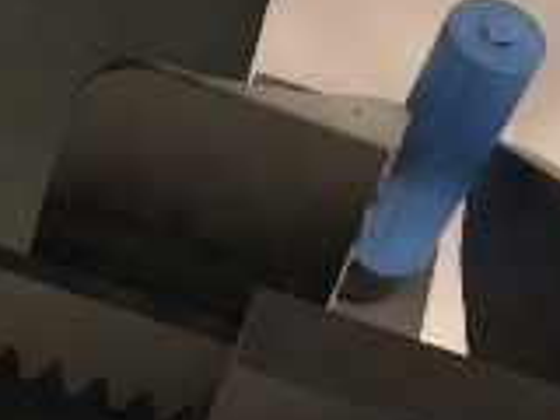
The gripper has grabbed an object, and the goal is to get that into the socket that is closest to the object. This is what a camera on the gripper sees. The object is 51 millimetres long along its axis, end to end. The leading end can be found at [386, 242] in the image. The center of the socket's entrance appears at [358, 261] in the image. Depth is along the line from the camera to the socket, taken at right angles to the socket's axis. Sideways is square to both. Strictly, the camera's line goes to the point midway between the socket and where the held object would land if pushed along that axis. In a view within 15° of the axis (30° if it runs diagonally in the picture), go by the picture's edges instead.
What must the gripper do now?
Tilt the object's rear end 5° nearer to the camera, pivoting on its leading end. Shift the object 2.7 mm to the left. Then guide it straight in.
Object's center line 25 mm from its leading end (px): [436, 147]
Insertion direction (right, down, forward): [-0.25, 0.54, 0.80]
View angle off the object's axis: 40°
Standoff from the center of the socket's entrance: 8.4 mm
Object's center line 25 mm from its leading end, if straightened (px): [429, 156]
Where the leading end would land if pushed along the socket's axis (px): [373, 267]
